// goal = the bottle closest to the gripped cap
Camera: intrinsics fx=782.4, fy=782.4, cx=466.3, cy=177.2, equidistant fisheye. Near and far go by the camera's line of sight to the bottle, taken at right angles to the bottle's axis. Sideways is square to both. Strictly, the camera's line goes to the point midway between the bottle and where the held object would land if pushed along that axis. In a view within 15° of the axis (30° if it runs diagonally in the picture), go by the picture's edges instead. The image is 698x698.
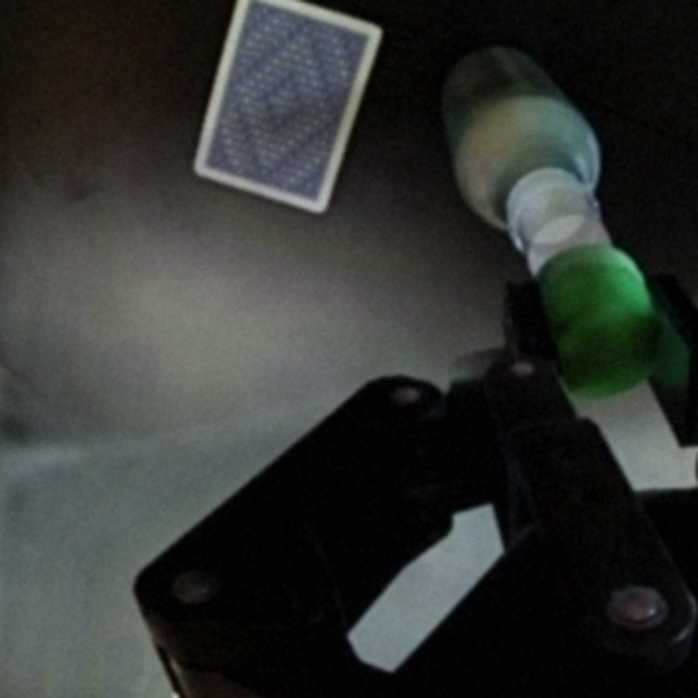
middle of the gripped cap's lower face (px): (585, 290)
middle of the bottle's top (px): (570, 254)
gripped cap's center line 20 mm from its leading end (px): (601, 348)
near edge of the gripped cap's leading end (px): (564, 248)
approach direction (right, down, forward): [-0.08, -0.33, 0.94]
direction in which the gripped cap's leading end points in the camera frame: [-0.05, -0.46, 0.89]
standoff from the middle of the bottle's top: 18.7 mm
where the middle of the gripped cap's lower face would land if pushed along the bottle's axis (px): (568, 255)
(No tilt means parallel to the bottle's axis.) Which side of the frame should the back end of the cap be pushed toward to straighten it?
Right
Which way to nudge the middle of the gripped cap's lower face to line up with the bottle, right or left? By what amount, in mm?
right, 0.4 mm
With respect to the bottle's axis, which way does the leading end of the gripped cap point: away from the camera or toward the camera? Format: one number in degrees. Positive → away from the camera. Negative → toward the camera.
-7
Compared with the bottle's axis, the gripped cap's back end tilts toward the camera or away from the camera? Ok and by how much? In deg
away, 7°
